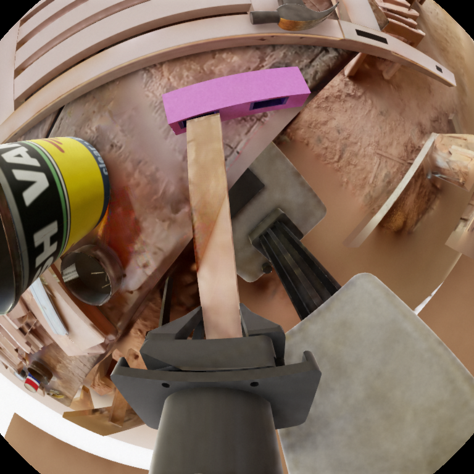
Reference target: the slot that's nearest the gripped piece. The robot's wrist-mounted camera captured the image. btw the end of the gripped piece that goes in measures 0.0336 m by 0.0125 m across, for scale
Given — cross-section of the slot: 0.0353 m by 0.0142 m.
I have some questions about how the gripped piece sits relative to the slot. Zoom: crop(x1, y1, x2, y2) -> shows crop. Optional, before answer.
crop(150, 90, 290, 230)
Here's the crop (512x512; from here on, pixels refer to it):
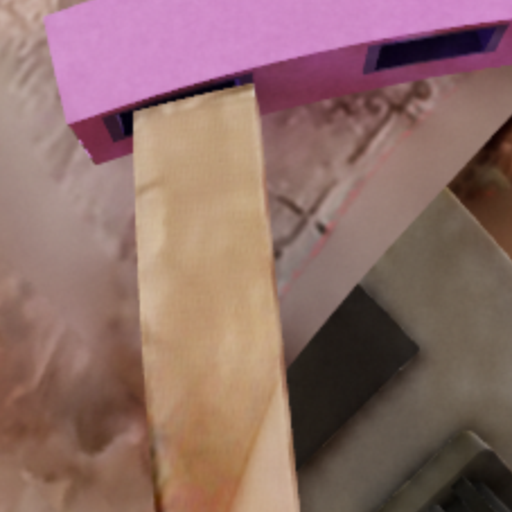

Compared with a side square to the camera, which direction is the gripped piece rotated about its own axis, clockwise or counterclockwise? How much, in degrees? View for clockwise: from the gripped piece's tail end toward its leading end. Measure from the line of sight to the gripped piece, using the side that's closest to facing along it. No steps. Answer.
counterclockwise, 11.9°

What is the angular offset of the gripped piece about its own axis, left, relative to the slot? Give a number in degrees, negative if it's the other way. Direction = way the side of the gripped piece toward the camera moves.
+6.1

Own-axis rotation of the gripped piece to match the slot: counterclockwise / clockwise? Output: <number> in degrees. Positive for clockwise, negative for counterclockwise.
+6.1

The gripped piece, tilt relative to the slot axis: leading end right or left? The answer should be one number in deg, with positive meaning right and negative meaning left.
+9.8

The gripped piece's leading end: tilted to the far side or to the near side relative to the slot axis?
far side

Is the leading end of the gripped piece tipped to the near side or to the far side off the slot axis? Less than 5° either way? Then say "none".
far side

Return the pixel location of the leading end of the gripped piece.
(196, 106)

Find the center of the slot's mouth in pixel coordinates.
(180, 107)

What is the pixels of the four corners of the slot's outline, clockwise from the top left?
(114, 115), (239, 78), (242, 101), (125, 136)

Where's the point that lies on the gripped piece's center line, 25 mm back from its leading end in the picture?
(202, 181)

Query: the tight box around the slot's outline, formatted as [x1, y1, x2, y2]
[114, 78, 242, 136]

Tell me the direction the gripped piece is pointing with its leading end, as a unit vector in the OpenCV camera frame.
[-0.11, -0.99, 0.05]

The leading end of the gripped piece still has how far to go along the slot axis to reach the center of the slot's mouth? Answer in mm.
3.2 mm

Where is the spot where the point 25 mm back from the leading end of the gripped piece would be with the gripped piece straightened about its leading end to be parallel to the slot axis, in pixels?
(219, 183)

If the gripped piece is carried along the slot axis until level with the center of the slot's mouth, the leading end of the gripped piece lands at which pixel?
(193, 96)

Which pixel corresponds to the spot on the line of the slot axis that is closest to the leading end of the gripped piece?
(182, 116)
